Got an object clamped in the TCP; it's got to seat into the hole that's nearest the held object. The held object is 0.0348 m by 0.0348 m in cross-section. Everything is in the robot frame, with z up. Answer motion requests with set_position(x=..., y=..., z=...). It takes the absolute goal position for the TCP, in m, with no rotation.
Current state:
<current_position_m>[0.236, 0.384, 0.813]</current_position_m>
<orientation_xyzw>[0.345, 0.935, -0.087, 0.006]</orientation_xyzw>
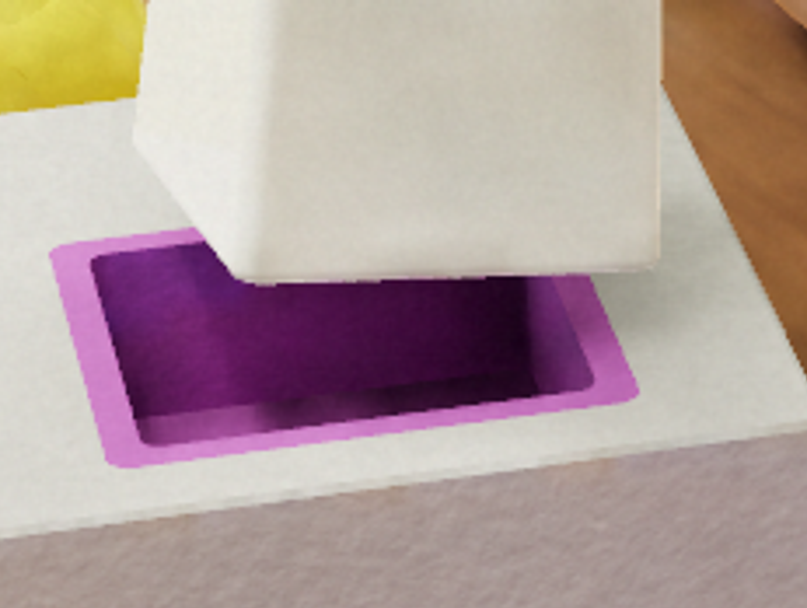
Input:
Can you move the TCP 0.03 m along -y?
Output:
set_position(x=0.236, y=0.354, z=0.813)

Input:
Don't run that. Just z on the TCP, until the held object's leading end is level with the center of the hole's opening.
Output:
set_position(x=0.236, y=0.384, z=0.805)

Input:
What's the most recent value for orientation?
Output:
[0.345, 0.935, -0.087, 0.006]
